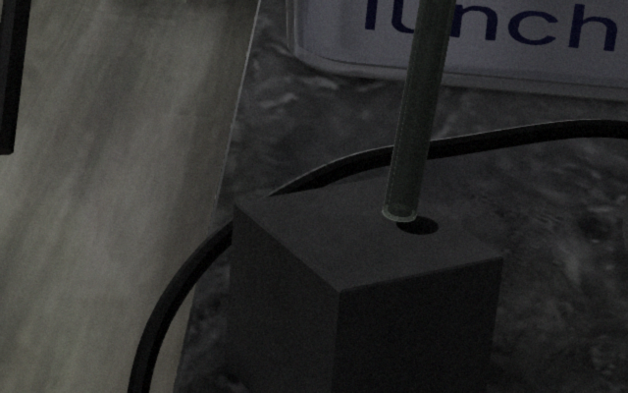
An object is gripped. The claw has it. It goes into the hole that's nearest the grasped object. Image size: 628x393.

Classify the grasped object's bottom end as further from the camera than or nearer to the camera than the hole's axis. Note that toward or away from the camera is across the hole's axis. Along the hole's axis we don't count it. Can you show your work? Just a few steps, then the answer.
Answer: Lower end at [399, 214], hole at [417, 225]
Gap along the axis ≈ 2.2 mm
Pushed straight in, it lands at [398, 221]
Its miss has a component of 1.9 px further from the camera
Scale that way ≈ 1.5 px/mm
Offset = 1.9 / 1.5 = 1.3 mm
=> further
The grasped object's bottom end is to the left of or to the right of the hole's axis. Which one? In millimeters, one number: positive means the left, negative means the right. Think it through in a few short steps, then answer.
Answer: Lower end at [399, 214], hole at [417, 225]
Gap along the axis ≈ 2.2 mm
Pushed straight in, it lands at [398, 221]
Its miss has a component of 19.5 px to the left
Scale that way ≈ 3.53 px/mm
Offset = 19.5 / 3.53 = 5.5 mm
=> +5.5
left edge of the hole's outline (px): [395, 222]
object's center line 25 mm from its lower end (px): [413, 134]
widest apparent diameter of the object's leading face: 34 px
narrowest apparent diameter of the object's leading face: 15 px
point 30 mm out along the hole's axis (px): [428, 127]
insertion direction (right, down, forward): [-0.07, 0.91, 0.41]
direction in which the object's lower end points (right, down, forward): [-0.14, 0.89, 0.43]
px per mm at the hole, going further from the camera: 1.5
